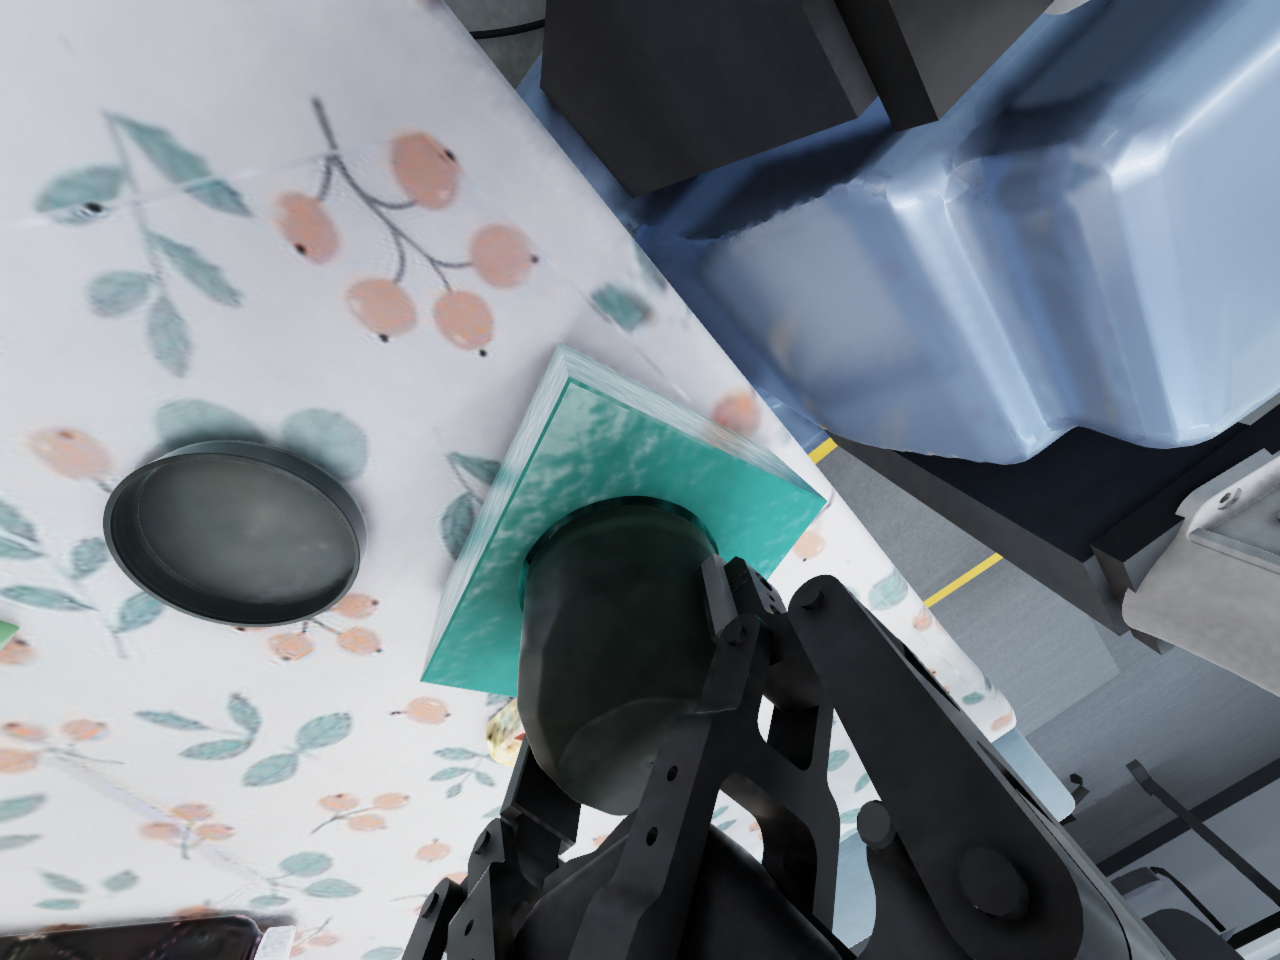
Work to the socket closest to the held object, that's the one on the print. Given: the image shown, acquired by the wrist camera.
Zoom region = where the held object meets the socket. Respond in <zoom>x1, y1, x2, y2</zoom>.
<zoom>320, 360, 840, 880</zoom>
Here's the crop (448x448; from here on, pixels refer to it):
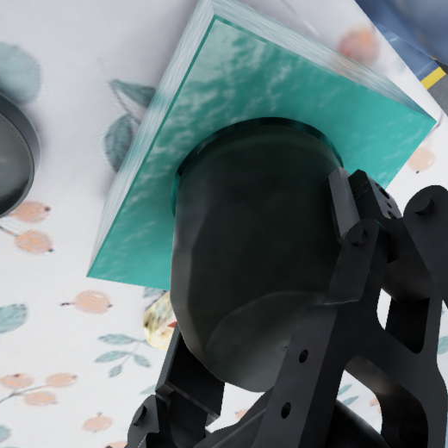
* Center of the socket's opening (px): [261, 193]
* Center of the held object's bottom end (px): [263, 199]
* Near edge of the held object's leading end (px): [244, 127]
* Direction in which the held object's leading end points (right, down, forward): [-0.12, -0.43, 0.90]
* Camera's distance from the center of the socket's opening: 18.7 cm
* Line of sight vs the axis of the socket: 42°
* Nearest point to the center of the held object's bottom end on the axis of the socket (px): [263, 200]
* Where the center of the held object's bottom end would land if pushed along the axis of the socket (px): [261, 192]

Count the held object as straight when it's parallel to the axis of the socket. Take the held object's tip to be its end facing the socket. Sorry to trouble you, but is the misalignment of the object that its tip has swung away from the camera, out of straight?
Yes

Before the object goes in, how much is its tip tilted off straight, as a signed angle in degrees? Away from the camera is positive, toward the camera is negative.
+4°

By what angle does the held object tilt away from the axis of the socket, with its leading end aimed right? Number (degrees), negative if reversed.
4

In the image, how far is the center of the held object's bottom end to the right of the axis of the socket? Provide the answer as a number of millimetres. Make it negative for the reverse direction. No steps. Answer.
0.3
